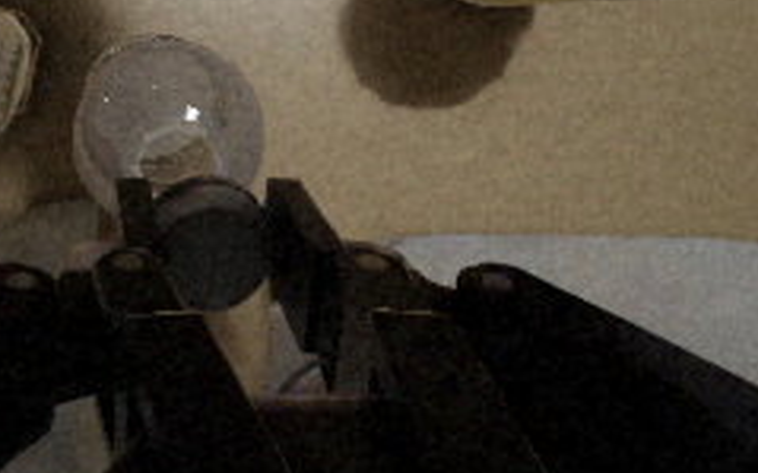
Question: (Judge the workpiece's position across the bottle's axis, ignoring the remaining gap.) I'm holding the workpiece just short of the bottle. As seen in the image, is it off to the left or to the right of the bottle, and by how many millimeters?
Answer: To the right, 2.8 mm
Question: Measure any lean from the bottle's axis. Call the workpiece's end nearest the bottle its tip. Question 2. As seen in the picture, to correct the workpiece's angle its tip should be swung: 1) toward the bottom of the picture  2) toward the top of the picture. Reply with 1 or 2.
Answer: 1
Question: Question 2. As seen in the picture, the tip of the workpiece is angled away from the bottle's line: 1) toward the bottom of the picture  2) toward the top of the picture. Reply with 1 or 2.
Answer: 2
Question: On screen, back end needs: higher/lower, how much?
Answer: Higher, 10.1°
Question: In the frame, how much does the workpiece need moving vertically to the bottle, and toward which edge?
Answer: 8.5 mm, toward the top edge
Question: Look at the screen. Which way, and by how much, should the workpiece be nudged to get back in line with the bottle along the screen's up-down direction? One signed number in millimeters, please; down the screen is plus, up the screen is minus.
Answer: -8.5 mm
